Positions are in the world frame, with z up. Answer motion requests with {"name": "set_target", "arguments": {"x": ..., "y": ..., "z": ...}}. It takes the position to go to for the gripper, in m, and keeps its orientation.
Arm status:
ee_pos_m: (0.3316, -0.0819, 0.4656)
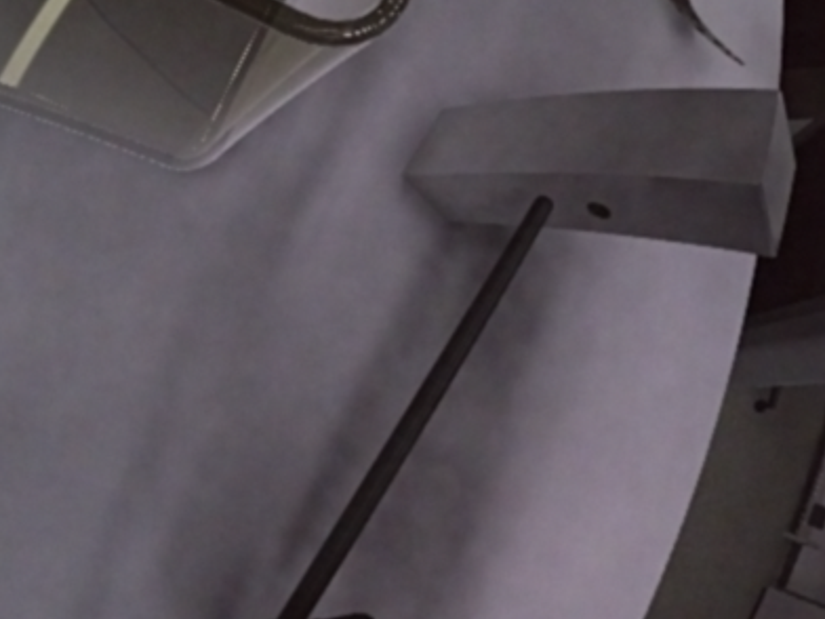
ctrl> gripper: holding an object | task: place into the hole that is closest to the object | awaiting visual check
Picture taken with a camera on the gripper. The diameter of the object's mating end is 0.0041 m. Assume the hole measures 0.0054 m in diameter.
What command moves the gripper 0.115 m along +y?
{"name": "set_target", "arguments": {"x": 0.3316, "y": 0.0331, "z": 0.4656}}
